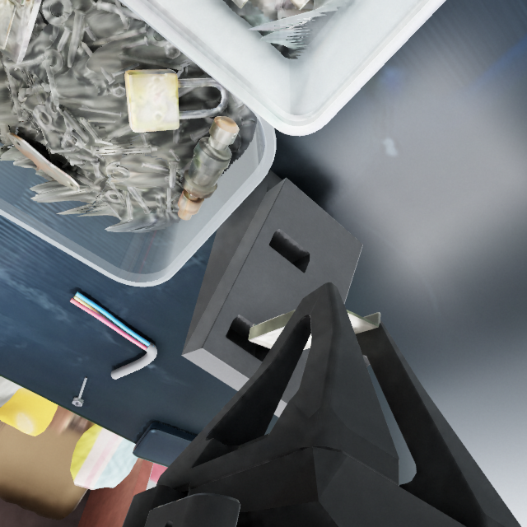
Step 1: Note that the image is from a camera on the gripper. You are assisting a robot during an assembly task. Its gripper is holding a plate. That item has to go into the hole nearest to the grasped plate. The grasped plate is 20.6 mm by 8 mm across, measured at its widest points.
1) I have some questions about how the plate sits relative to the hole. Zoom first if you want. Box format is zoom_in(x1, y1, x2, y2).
zoom_in(150, 210, 420, 480)
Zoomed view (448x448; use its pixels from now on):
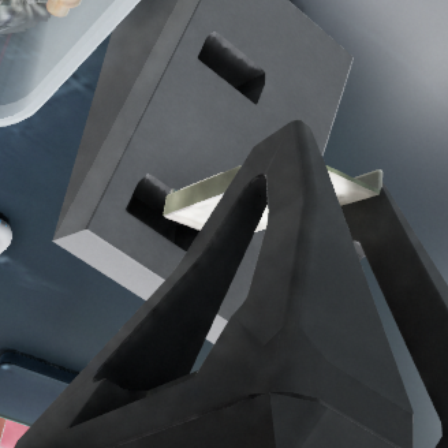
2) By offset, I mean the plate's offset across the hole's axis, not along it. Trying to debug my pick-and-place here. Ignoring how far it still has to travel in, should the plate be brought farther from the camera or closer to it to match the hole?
Farther
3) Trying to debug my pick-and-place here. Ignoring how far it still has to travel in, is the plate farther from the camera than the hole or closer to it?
Closer
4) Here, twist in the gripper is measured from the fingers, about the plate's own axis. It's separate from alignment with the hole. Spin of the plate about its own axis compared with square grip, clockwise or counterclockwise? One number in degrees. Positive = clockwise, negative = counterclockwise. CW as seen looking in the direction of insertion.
-12
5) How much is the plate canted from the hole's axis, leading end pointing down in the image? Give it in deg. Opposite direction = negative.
1
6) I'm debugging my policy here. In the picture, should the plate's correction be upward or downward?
Upward
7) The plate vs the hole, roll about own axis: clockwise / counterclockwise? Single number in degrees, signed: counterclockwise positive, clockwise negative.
13
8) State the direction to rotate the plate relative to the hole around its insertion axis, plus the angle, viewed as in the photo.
clockwise, 13°
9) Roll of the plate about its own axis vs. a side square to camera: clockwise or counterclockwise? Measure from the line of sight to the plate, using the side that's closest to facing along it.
Clockwise
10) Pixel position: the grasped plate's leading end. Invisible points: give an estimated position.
(197, 214)
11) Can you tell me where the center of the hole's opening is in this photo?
(170, 214)
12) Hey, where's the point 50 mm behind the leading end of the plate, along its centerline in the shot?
(331, 167)
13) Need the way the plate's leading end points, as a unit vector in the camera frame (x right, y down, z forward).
[-0.56, 0.33, 0.76]
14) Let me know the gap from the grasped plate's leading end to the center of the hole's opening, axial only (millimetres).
20.7 mm
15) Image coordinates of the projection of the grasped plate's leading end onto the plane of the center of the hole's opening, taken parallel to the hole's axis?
(155, 227)
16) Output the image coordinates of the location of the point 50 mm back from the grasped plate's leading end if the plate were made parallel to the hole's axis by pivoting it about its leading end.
(331, 173)
